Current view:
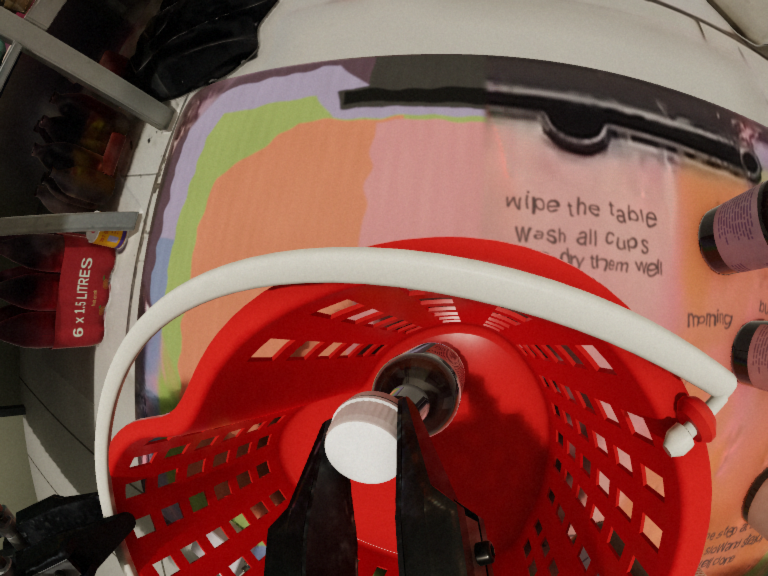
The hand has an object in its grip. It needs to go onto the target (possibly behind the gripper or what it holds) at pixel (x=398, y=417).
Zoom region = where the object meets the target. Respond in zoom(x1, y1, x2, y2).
zoom(300, 340, 440, 480)
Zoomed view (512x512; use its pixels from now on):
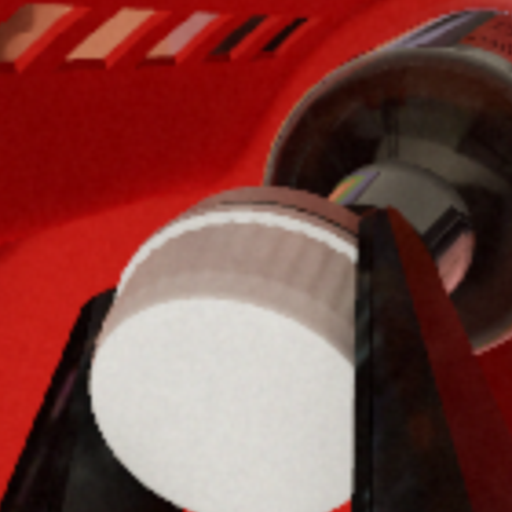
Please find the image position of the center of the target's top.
(359, 282)
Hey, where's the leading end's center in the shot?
(281, 302)
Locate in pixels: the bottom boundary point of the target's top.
(358, 358)
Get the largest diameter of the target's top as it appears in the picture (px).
165 px
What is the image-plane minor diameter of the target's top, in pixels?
151 px
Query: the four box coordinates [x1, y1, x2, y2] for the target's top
[279, 203, 440, 357]
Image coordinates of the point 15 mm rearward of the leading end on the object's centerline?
(231, 419)
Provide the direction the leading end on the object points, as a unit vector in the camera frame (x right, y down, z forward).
[0.20, -0.19, 0.96]
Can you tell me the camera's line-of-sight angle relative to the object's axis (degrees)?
36°
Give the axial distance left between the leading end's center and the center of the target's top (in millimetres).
13.8 mm
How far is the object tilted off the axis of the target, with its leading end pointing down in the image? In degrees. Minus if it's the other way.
-15
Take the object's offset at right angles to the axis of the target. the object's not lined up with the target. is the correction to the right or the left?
to the right
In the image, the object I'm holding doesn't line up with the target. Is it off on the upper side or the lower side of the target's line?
upper
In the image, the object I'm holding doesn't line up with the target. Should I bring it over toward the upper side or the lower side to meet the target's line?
lower
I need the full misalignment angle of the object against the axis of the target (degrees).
16°
